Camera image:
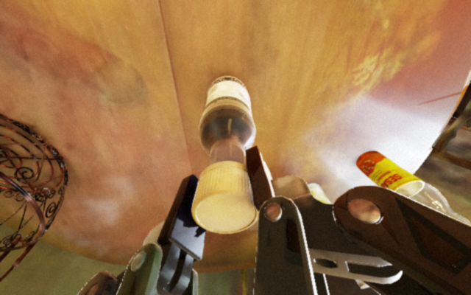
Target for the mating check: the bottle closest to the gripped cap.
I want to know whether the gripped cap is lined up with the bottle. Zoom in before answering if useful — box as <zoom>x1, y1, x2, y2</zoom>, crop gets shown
<zoom>180, 140, 280, 240</zoom>
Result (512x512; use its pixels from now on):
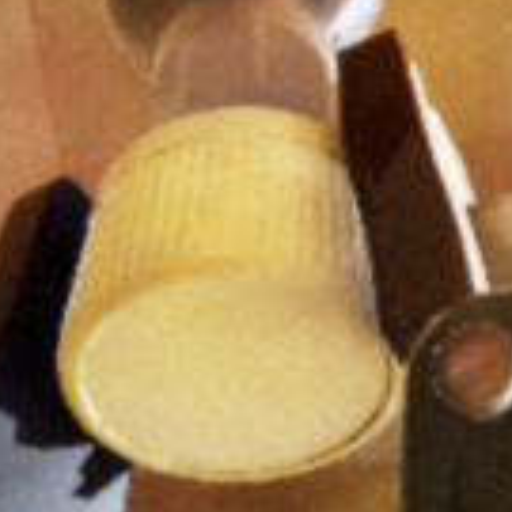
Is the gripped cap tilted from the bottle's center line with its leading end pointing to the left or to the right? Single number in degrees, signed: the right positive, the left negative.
0.9
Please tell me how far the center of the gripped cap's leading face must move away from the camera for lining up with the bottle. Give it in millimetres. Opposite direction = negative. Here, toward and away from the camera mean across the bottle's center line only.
2.0
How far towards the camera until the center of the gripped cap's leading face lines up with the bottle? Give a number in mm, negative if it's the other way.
-2.0
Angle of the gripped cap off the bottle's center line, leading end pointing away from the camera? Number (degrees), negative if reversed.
1.1
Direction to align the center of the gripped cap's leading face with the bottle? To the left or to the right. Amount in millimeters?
1.6 mm right
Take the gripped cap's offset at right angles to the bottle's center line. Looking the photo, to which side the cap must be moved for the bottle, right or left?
Right
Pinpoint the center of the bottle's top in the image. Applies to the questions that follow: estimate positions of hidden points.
(255, 170)
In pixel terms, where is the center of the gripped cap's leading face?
(244, 227)
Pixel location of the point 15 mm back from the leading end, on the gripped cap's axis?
(243, 341)
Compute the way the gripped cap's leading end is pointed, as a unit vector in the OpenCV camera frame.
[-0.04, -0.51, 0.86]
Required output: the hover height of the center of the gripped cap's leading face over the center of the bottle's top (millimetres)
11.7
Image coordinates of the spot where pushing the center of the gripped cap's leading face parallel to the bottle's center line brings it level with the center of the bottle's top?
(243, 158)
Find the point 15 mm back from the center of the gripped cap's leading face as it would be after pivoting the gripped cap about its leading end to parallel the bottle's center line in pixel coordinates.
(245, 343)
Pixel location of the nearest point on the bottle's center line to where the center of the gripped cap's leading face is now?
(258, 239)
